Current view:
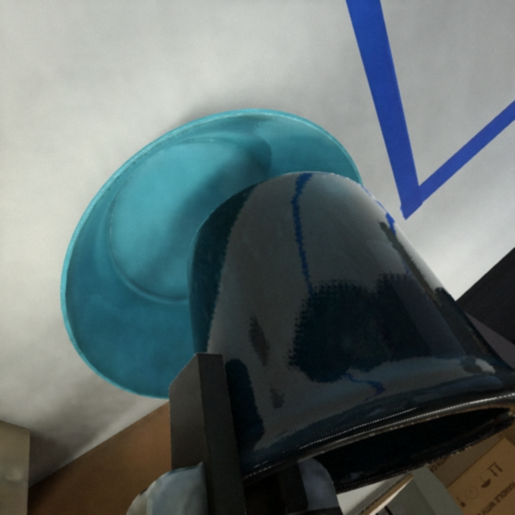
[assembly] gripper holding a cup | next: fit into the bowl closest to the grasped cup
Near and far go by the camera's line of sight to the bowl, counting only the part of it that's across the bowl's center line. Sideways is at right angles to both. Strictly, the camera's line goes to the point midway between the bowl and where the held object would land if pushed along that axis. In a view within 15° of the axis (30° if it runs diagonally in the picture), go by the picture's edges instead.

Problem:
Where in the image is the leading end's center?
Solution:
(285, 254)
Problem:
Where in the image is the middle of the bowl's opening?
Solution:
(243, 282)
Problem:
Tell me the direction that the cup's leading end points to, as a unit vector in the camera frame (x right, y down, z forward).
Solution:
[-0.22, -0.72, 0.66]
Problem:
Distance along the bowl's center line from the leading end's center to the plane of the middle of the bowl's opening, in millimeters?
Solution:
18 mm
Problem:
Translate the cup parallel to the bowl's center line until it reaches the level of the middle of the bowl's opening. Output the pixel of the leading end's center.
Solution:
(267, 237)
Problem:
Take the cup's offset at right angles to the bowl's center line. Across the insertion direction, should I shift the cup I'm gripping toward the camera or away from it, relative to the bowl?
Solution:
I should shift it away from the camera.
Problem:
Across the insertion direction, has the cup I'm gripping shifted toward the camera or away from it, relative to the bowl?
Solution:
It has shifted toward the camera.
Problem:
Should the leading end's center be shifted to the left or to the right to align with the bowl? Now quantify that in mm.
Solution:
left, 26 mm
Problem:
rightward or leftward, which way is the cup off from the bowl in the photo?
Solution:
rightward
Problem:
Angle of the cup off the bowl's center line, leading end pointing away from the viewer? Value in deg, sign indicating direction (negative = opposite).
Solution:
-3
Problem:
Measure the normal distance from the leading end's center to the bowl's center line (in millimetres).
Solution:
28 mm
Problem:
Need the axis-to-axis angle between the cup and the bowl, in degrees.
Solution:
20°
